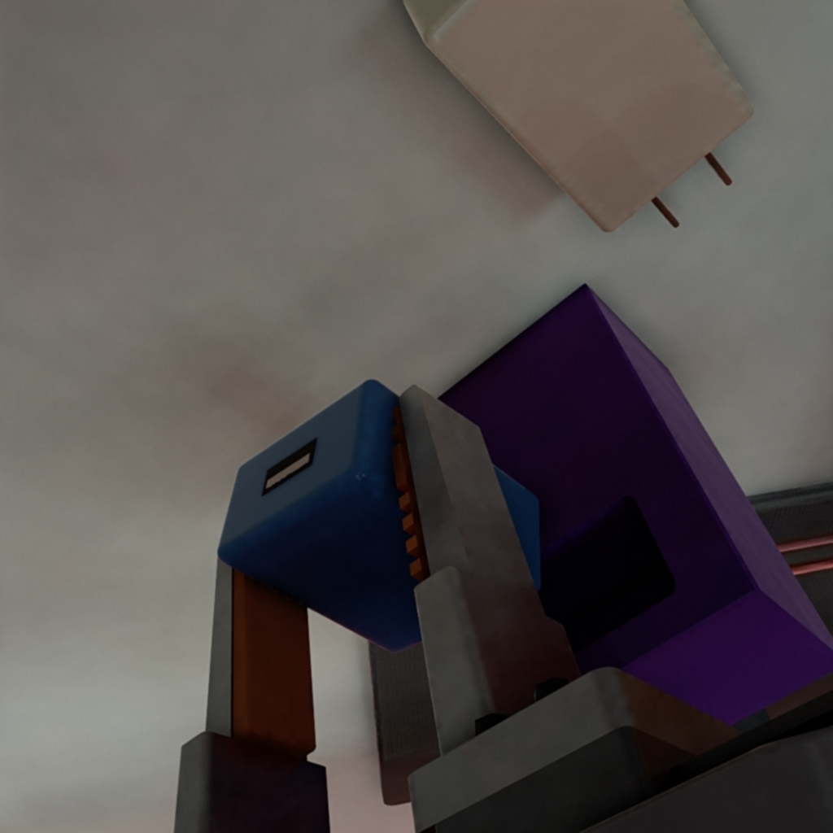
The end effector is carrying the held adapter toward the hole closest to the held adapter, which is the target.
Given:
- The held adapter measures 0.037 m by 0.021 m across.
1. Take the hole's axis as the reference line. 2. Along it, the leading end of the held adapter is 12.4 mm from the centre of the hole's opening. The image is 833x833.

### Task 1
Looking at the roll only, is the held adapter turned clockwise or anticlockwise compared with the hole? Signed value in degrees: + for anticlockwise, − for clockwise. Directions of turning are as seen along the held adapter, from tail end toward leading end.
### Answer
-14

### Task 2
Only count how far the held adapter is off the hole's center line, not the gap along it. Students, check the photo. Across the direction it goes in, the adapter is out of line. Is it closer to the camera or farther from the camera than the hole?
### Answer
Farther

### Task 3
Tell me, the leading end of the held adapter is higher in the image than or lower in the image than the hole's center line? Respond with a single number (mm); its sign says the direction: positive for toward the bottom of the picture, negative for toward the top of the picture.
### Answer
7

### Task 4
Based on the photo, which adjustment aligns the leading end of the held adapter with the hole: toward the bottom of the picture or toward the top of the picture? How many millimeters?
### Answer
up, 7 mm

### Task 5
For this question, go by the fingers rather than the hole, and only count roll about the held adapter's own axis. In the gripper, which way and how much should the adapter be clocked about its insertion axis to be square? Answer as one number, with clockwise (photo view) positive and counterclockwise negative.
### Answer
-11°

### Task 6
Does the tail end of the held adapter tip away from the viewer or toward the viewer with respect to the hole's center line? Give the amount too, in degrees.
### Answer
away, 8°

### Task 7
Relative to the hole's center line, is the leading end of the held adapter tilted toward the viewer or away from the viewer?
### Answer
toward

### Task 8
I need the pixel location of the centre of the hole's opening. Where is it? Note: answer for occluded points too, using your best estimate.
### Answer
(567, 593)

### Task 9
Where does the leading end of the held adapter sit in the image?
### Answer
(470, 580)

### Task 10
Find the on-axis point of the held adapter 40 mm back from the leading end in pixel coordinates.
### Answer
(307, 479)

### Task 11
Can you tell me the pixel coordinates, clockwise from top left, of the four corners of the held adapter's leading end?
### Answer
(408, 569), (543, 502), (546, 595), (400, 656)

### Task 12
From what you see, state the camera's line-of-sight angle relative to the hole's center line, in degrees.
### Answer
39°

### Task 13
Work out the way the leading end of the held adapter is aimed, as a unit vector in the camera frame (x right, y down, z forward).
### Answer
[0.71, 0.51, 0.49]

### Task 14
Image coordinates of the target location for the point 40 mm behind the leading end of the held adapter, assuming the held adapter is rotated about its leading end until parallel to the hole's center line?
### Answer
(319, 493)
